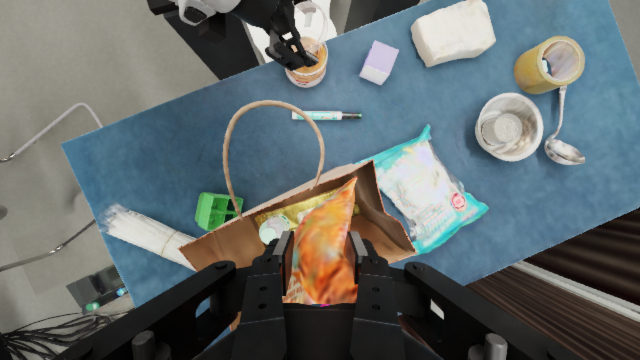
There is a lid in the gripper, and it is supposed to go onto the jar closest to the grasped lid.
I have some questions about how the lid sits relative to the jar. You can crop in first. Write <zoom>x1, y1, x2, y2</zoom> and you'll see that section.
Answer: <zoom>230, 0, 360, 130</zoom>
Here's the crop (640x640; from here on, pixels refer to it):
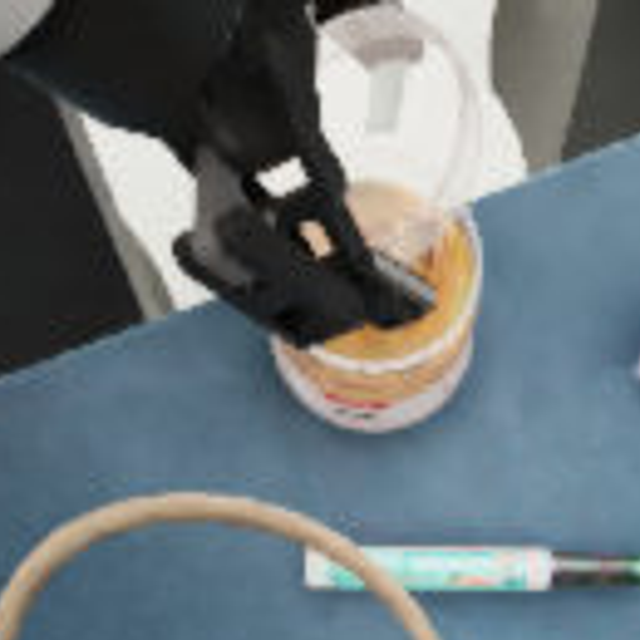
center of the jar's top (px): (371, 255)
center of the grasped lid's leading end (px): (371, 160)
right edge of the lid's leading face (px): (483, 127)
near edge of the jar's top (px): (372, 367)
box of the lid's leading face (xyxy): [268, 32, 483, 285]
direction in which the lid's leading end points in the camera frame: [0.41, -0.02, 0.91]
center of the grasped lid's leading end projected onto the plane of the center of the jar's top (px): (371, 198)

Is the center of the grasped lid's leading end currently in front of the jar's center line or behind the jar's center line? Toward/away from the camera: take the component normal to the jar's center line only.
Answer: behind

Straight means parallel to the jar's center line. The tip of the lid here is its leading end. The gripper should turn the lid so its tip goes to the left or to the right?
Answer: So the tip goes to the left.

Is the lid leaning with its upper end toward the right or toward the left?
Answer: Its upper end is leaning toward the left.
